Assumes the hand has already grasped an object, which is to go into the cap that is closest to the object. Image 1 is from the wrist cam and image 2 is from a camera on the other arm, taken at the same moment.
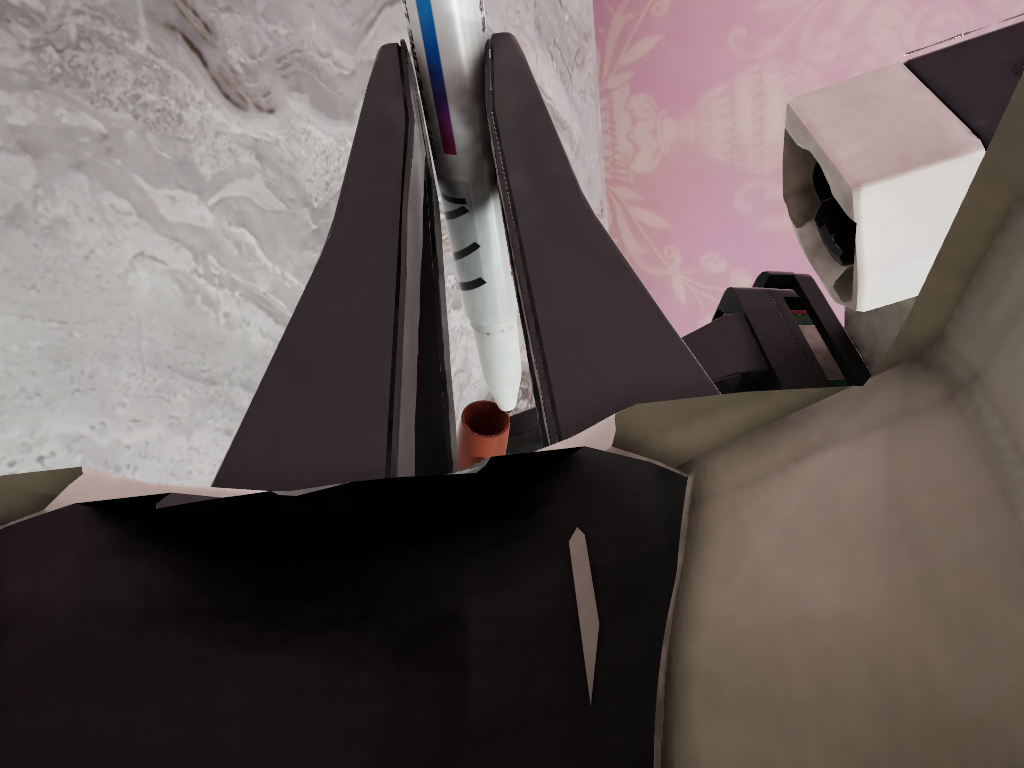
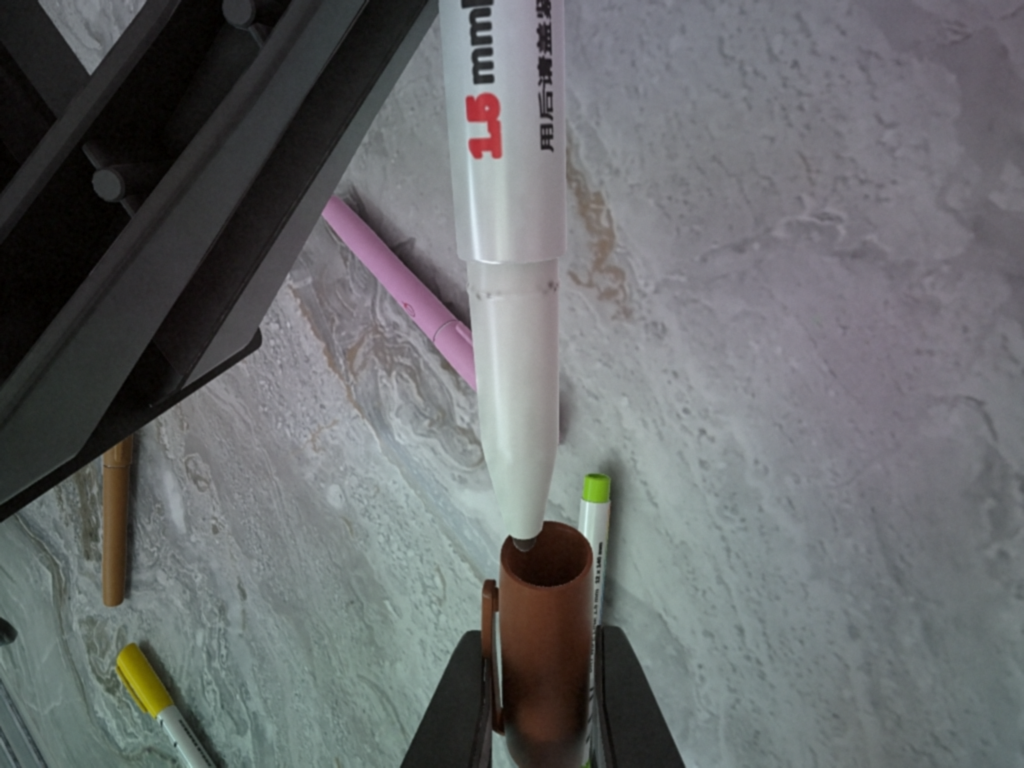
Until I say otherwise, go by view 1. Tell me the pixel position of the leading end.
x=508, y=411
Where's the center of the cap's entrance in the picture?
x=485, y=418
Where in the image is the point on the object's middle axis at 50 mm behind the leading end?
x=478, y=226
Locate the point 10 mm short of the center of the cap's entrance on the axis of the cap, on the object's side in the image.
x=491, y=387
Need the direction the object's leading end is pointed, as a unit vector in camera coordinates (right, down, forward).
[0.09, 0.63, 0.77]
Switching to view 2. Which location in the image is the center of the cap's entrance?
x=546, y=553
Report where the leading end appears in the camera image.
x=524, y=549
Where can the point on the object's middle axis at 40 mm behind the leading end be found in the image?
x=507, y=157
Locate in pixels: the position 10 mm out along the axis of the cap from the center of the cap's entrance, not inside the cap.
x=546, y=488
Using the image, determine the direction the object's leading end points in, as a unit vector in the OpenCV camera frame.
[0.05, 0.94, 0.34]
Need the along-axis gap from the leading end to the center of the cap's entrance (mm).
4.9 mm
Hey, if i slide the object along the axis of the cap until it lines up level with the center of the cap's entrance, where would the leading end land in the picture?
x=525, y=580
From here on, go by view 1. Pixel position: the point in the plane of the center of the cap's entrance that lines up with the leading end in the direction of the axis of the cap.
x=505, y=426
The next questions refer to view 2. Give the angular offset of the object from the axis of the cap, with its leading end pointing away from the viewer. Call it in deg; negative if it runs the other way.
-14
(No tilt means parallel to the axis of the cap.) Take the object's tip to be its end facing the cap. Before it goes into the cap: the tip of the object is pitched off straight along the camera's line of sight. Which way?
Toward the lens
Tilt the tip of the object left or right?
Left
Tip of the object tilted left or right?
Right
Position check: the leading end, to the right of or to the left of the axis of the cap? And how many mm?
Left, 2.4 mm
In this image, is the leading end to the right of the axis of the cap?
No
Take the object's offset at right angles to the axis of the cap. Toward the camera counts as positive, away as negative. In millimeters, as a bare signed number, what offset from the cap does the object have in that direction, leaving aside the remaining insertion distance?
3.9
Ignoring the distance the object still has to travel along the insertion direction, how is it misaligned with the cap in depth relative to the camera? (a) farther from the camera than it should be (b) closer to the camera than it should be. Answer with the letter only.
b
